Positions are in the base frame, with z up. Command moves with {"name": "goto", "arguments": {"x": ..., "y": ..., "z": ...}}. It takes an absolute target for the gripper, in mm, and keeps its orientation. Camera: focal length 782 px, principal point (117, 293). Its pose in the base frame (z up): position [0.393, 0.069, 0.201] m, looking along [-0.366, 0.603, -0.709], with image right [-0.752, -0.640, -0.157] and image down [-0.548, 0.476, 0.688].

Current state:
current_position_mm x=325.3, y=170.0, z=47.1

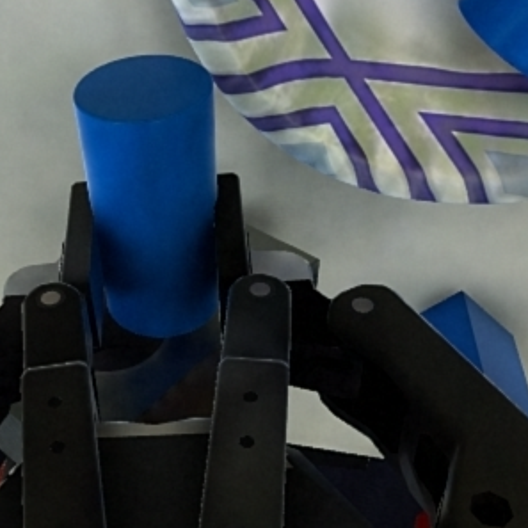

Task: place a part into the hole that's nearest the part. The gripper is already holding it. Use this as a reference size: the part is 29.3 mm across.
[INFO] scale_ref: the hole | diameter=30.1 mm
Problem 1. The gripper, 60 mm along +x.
{"name": "goto", "arguments": {"x": 385.3, "y": 170.0, "z": 47.1}}
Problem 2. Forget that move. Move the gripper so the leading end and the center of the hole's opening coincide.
{"name": "goto", "arguments": {"x": 328.5, "y": 187.1, "z": 50.0}}
